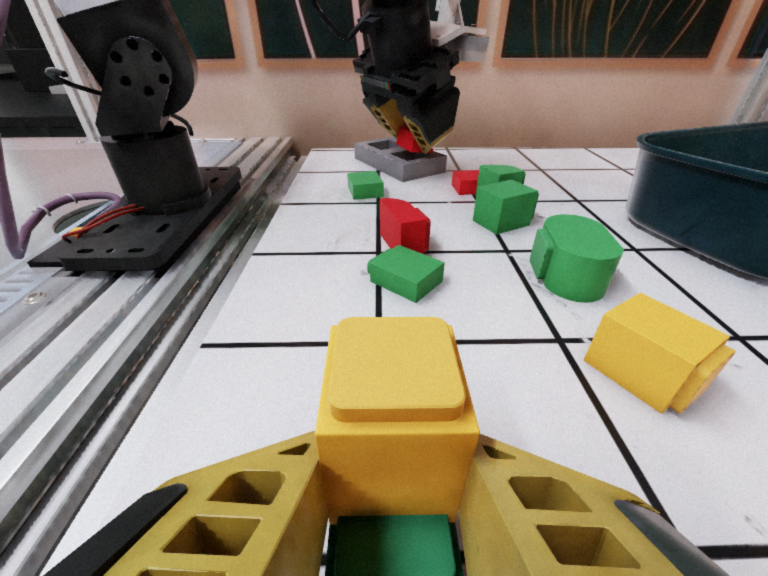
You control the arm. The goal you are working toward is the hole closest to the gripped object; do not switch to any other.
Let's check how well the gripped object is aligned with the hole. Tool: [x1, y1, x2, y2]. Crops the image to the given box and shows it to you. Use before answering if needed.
[360, 100, 460, 200]
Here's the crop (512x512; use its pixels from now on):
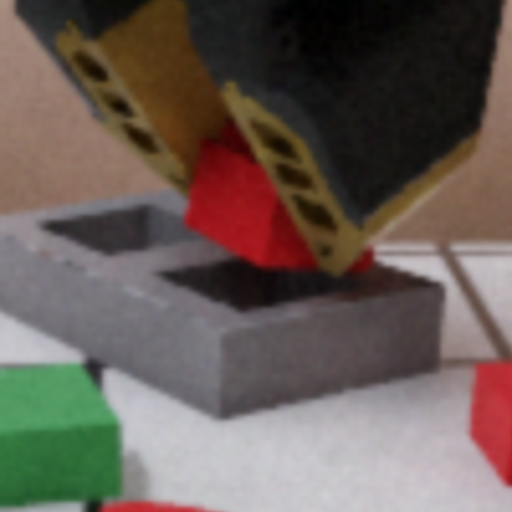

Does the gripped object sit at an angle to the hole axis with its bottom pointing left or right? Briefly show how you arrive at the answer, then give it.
Bottom at x=276, y=247
10 mm back along its center line: x=286, y=202
If it were straight, that would be at x=278, y=201
The difference has a component of 8.0 px right
At about 4.44 px/mm, that's 8.0 / 4.44 = 1.8 mm
Its rear end leans asin(1.8 / 10) = 10° that way, so its bottom points left
Answer: Left

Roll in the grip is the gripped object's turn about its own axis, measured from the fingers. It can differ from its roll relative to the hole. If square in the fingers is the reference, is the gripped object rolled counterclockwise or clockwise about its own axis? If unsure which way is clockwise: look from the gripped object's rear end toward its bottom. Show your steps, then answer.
Across its bottom, its midline runs from x=221, y=245 to x=329, y=249
Square in the fingers, that would run from x=229, y=249 to x=321, y=245
So it's rolled about 10° clockwise
Answer: Clockwise
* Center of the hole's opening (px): x=260, y=280
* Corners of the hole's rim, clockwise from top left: x=150, y=274, x=276, y=251, x=371, y=286, x=242, y=312
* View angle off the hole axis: 75 degrees
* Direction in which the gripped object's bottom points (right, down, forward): [-0.18, 0.81, 0.56]
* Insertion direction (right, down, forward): [0.01, 0.82, 0.58]
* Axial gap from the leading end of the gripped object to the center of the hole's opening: 7.9 mm
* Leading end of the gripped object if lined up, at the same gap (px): x=261, y=244
